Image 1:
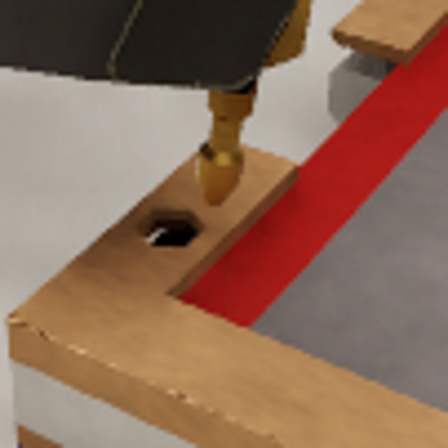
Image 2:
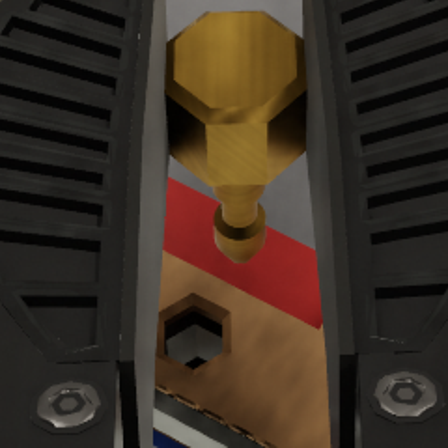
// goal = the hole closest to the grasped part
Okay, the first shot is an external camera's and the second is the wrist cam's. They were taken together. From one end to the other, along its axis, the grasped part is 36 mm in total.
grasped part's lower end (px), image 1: (213, 202)
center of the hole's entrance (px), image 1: (170, 227)
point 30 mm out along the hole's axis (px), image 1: (163, 30)
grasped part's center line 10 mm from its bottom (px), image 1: (225, 136)
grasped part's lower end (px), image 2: (240, 255)
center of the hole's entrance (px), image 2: (193, 333)
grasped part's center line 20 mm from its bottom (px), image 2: (237, 153)
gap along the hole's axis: 8.2 mm
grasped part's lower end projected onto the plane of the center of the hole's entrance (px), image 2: (241, 283)
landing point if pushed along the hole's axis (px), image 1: (213, 254)
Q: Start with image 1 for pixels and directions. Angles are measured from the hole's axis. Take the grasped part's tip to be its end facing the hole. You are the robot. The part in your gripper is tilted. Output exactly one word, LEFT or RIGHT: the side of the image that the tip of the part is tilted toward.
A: LEFT
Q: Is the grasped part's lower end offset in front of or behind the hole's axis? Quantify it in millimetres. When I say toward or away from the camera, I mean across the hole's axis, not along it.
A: in front, 6.1 mm
